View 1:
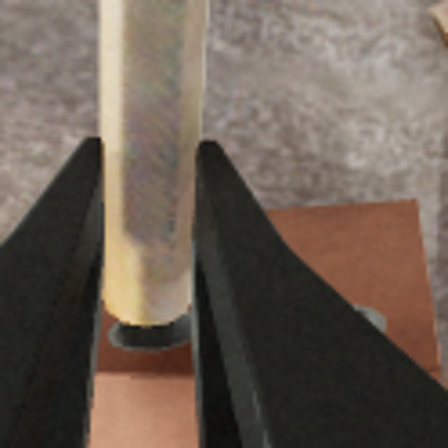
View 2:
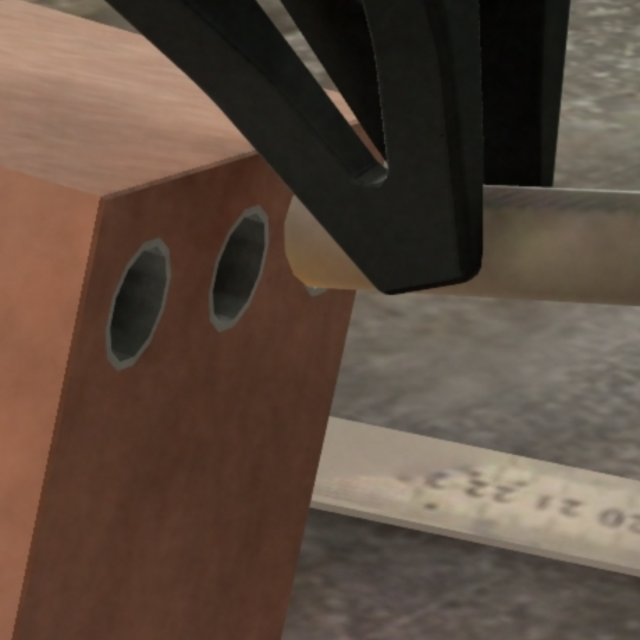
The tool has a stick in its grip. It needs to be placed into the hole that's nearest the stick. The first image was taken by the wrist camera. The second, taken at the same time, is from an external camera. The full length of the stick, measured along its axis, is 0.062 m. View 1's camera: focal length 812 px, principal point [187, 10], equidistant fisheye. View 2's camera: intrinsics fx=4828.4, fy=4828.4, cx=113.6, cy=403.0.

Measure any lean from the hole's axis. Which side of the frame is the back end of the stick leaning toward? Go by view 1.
Right
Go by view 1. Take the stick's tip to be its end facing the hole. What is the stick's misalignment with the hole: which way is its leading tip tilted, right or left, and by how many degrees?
Left, 7 degrees
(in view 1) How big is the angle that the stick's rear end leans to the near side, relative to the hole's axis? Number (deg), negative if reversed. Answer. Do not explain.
+18
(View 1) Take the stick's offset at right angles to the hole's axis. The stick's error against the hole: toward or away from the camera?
Toward
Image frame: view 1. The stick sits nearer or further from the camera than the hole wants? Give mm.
Nearer, 8.0 mm.
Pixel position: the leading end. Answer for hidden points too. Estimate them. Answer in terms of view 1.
[147, 297]
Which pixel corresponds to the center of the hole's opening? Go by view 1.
[156, 329]
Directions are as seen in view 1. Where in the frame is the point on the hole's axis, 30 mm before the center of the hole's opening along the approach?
[133, 163]
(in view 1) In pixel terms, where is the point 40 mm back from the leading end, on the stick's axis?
[151, 69]
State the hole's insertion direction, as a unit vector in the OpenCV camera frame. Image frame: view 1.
[0.12, 0.99, 0.06]
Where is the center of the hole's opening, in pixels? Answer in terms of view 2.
[239, 267]
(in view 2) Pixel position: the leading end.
[315, 232]
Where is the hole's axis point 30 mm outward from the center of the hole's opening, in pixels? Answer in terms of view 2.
[454, 334]
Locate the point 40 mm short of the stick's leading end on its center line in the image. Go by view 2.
[588, 245]
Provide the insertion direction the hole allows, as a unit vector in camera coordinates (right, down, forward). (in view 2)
[-0.88, -0.29, 0.37]
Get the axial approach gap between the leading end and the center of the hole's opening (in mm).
9.8 mm
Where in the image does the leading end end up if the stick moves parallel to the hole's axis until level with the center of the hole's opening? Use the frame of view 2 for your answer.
[245, 210]
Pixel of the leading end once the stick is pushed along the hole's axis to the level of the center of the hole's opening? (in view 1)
[155, 351]
